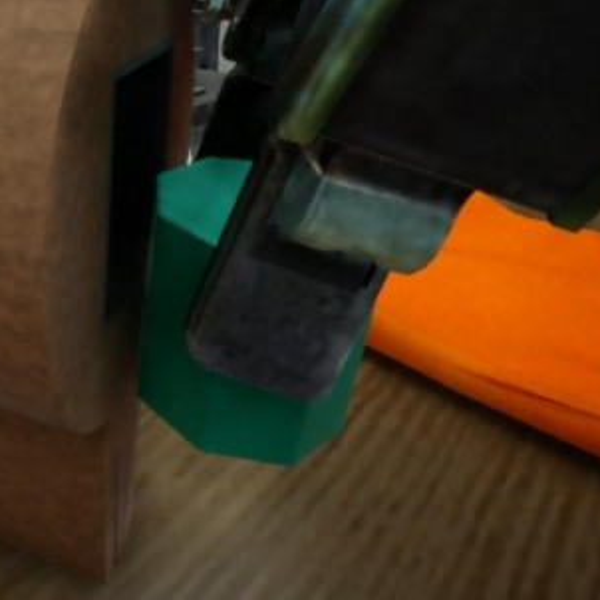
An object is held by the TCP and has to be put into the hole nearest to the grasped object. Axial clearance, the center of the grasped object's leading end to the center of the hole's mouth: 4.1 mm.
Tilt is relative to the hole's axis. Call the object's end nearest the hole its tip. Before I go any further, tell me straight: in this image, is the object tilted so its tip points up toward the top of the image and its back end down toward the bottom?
No

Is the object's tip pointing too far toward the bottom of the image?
Yes

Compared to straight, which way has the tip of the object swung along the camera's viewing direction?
Toward the camera

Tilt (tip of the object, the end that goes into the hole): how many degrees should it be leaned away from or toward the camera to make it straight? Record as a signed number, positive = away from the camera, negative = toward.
15°

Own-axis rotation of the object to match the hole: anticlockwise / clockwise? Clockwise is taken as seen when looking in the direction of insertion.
Clockwise

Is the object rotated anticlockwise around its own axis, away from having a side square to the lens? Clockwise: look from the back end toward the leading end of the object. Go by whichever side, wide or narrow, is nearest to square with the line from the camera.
Yes
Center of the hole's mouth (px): (141, 173)
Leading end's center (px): (146, 286)
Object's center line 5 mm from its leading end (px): (173, 289)
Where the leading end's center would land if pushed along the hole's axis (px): (126, 281)
